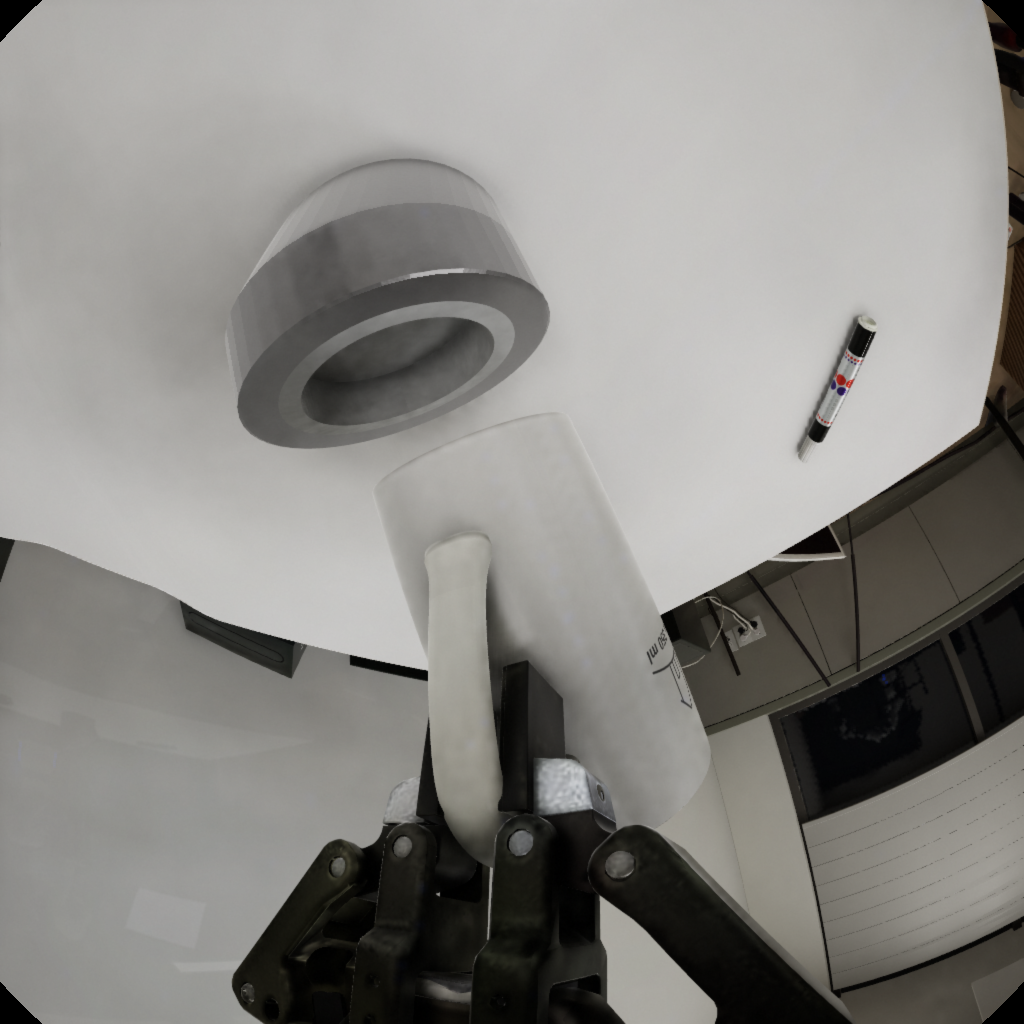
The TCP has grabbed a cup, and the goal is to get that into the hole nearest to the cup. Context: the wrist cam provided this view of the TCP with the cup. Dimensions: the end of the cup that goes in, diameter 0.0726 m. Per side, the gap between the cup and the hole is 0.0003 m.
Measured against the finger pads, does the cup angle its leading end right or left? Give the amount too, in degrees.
0 deg
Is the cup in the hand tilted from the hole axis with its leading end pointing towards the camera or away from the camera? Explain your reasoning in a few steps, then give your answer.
If it were straight, the cup would be seen about 77° from end-on
It's seen about 81° from end-on
Its tail end leans 81 - 77 = 4° away from the camera, so its leading end points towards the camera
Final answer: Towards
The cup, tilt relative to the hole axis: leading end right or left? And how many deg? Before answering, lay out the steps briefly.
Leading end at (470, 454)
50 mm back along its center line: (525, 593)
If it were straight, that would be at (526, 595)
The difference has a component of 0.6 px right
At about 3.03 px/mm, that's 0.6 / 3.03 = 0.2 mm
Its tail end leans asin(0.2 / 50) = 0° that way
Final answer: 0 deg
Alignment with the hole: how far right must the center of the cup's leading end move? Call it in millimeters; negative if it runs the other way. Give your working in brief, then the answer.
Leading end at (470, 454), hole at (399, 378)
Gap along the axis ≈ 37.1 mm
Pushed straight in, it lands at (433, 360)
Its miss has a component of 38.3 px right
Scale that way ≈ 2.81 px/mm
Offset = 38.3 / 2.81 = 13.6 mm
Final answer: -13.6
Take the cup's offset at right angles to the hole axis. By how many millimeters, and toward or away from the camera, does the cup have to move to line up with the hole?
3.7 mm away from the camera.
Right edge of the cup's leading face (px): (566, 418)
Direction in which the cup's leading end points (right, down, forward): [-0.37, -0.93, 0.01]
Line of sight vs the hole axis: 65 deg
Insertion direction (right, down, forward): [-0.37, -0.92, 0.09]
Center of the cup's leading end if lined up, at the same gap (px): (433, 471)
